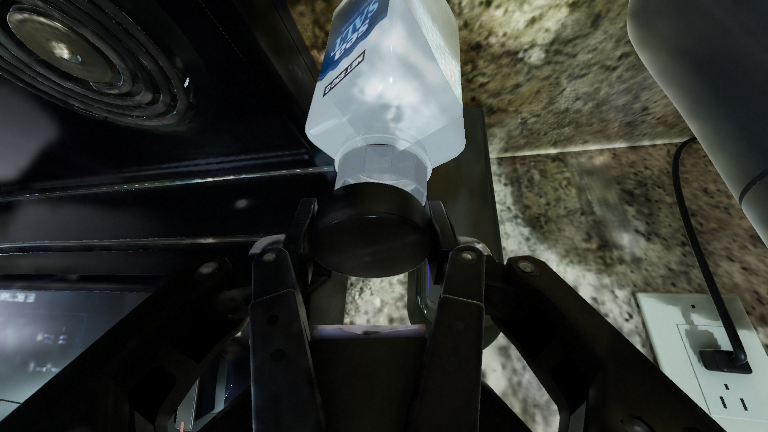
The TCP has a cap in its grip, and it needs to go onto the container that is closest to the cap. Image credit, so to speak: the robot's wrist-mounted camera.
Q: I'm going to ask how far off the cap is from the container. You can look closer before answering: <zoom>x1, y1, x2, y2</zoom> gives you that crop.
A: <zoom>250, 90, 450, 290</zoom>
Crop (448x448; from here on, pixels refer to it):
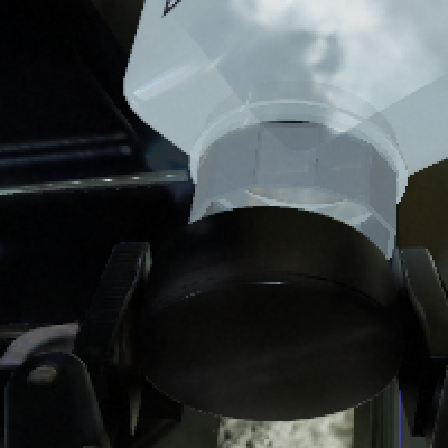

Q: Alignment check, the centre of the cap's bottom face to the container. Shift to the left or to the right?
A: right

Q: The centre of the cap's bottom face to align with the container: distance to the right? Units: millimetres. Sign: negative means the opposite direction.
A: 3.6

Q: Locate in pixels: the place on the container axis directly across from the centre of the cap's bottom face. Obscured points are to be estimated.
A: [288, 298]

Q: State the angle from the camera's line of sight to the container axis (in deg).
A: 61

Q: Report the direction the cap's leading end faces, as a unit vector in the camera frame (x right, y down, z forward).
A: [-0.01, -0.79, 0.62]

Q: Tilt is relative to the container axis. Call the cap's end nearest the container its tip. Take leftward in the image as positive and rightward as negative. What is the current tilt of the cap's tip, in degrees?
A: 4°

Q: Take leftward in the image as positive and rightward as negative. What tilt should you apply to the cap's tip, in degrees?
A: -4°

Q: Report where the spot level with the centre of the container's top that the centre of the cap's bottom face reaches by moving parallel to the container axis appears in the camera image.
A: [278, 235]

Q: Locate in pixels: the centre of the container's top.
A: [292, 242]

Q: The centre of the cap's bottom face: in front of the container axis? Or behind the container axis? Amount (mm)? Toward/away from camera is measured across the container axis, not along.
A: 2.7 mm in front

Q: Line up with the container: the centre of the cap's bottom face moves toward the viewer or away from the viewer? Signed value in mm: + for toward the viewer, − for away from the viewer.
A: -2.7

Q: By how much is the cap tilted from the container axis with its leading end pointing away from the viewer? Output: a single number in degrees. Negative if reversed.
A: 13

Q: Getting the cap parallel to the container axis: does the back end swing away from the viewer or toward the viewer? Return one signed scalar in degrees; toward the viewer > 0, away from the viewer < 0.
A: -13

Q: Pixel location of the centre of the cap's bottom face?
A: [273, 292]
